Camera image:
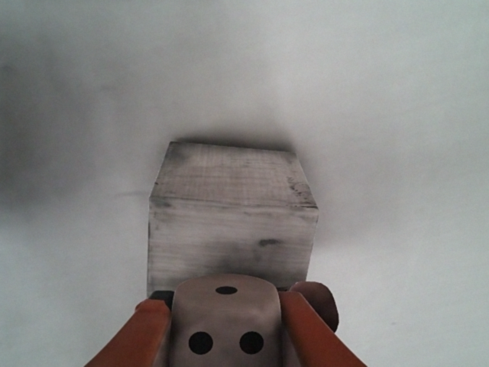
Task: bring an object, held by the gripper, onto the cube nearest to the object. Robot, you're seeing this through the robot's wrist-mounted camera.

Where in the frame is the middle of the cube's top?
(227, 275)
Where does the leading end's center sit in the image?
(225, 317)
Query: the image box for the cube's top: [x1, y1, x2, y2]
[144, 195, 321, 342]
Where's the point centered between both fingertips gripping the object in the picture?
(225, 320)
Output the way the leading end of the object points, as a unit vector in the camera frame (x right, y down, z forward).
[-0.04, -0.14, 0.99]
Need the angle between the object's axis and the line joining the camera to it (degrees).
25
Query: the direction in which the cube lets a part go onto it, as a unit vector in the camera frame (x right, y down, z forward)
[-0.04, -0.40, 0.92]
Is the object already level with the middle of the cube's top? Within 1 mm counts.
No
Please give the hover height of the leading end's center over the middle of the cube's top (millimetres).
9.3
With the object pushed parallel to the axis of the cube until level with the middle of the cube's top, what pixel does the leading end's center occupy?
(225, 296)
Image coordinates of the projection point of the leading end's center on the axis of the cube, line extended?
(227, 294)
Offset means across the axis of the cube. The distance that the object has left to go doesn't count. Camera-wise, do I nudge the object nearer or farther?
nearer
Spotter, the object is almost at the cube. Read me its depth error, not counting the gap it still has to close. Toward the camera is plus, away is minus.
-7.8 mm
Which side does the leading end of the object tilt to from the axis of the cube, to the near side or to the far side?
Far side
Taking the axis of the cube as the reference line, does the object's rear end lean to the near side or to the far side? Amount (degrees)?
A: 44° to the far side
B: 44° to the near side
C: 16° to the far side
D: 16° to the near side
D
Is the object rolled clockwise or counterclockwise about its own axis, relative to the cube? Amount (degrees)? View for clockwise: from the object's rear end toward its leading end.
5° counterclockwise
